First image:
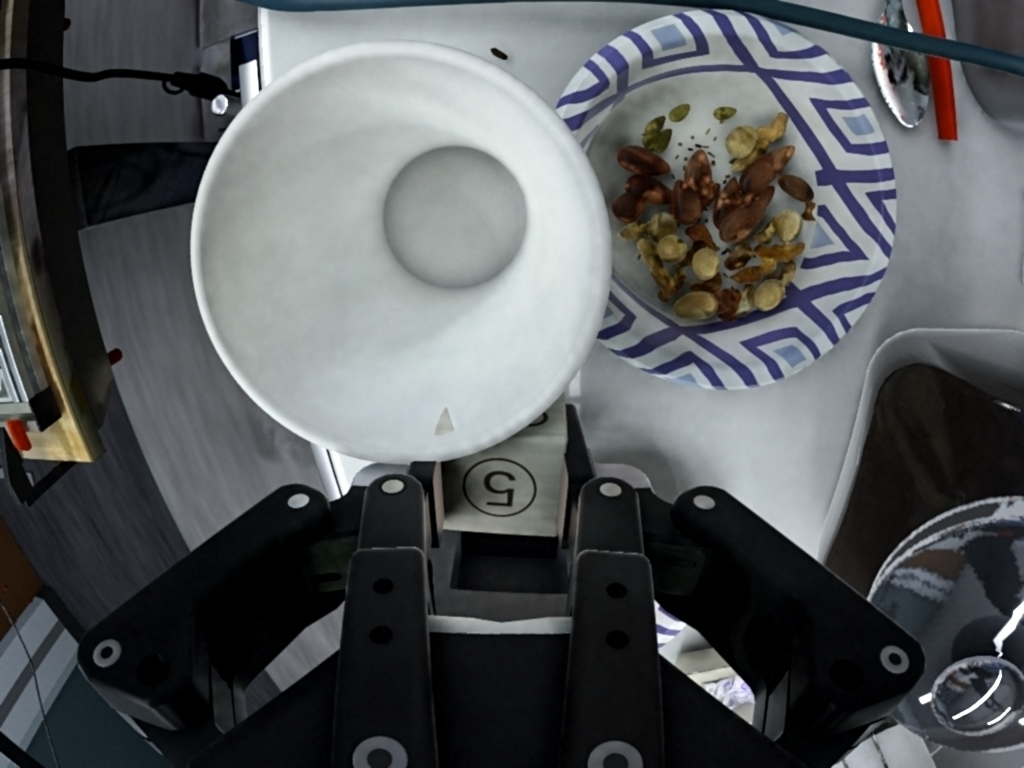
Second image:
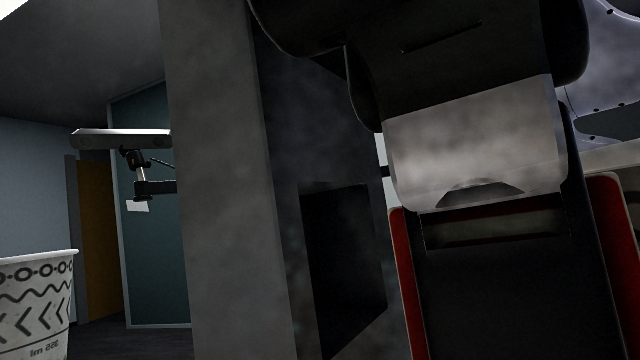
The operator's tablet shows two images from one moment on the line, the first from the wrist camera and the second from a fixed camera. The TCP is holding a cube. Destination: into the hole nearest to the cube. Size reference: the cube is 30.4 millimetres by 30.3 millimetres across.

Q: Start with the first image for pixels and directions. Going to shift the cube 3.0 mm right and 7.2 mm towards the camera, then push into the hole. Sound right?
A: Not yet. Turn the cube 3° counterclockwise, as seen from its rear end. Then make that move, and guide it straight in.
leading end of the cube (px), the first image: [503, 498]
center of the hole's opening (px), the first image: [510, 551]
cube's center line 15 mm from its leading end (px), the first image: [504, 454]
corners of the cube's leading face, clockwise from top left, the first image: [458, 464], [556, 470], [557, 538], [440, 530]
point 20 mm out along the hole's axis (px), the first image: [514, 497]
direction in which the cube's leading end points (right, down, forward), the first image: [-0.03, 0.90, 0.43]
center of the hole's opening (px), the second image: [349, 254]
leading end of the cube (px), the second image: [423, 283]
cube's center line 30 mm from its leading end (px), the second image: [617, 274]
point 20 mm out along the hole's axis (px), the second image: [446, 246]
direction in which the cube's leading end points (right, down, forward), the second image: [-0.85, 0.20, 0.49]
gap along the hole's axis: 13.8 mm
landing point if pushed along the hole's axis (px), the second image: [361, 285]
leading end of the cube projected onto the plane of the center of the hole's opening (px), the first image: [501, 534]
